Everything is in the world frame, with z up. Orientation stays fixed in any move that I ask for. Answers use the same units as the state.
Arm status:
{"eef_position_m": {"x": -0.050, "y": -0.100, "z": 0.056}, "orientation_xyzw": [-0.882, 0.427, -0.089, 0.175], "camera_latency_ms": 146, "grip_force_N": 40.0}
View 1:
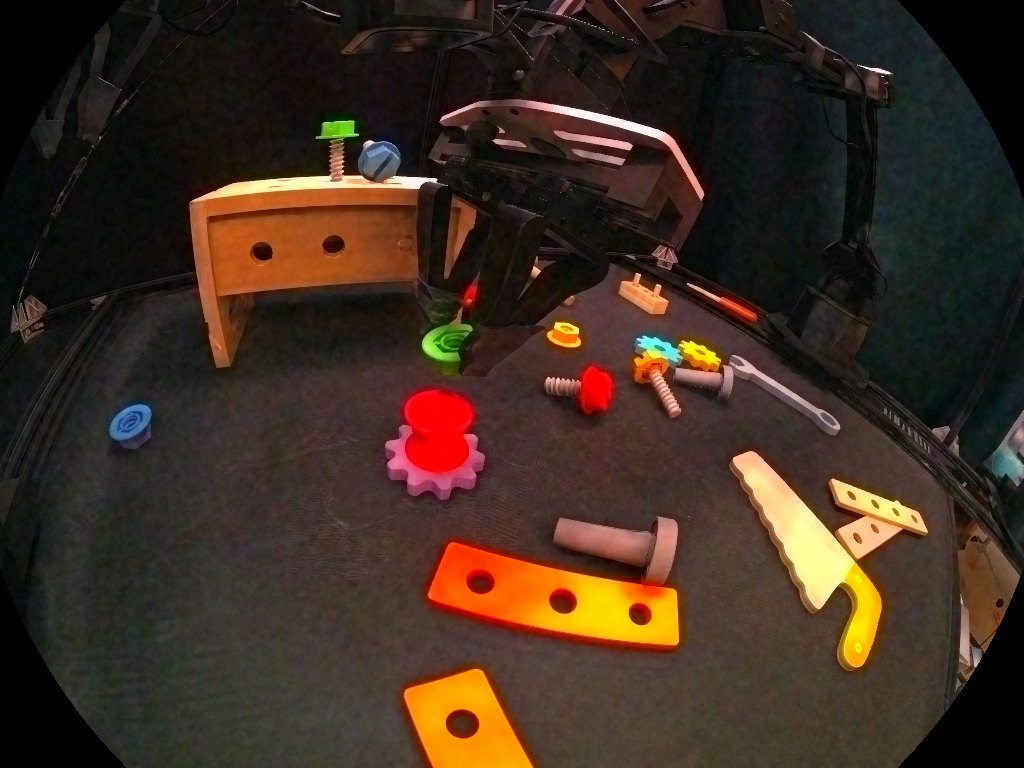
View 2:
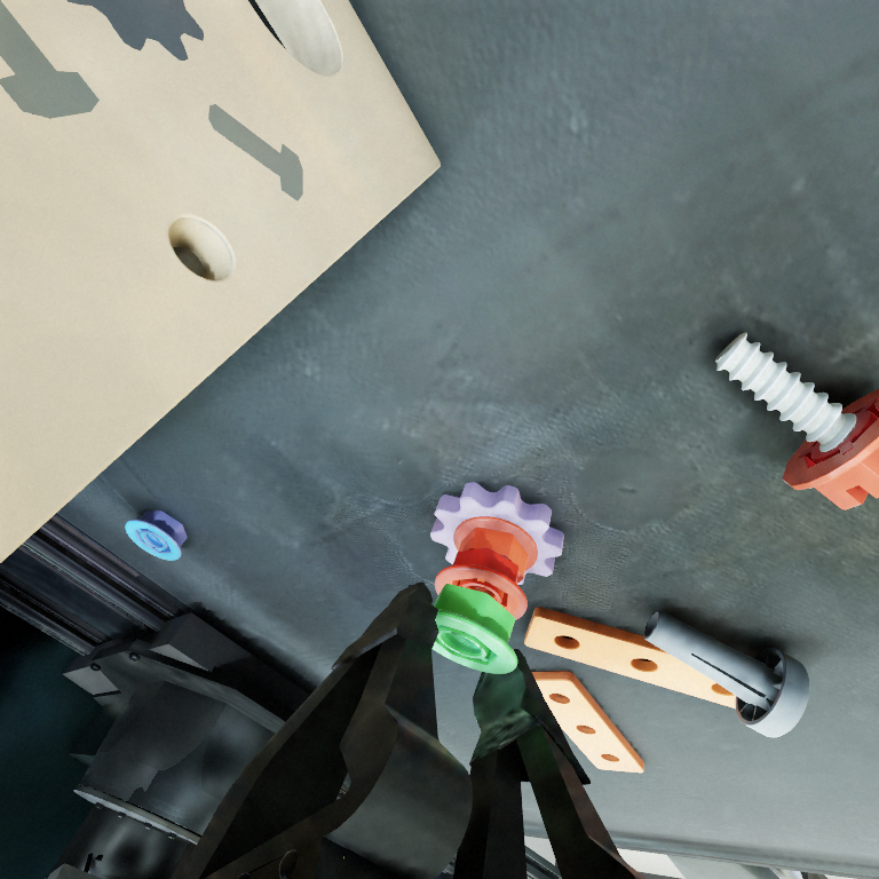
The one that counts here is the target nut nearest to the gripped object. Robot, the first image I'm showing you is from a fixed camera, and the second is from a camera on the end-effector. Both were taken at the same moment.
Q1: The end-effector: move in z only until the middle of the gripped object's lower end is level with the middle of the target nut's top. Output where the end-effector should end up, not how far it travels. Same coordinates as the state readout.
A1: {"x": -0.050, "y": -0.100, "z": 0.039}
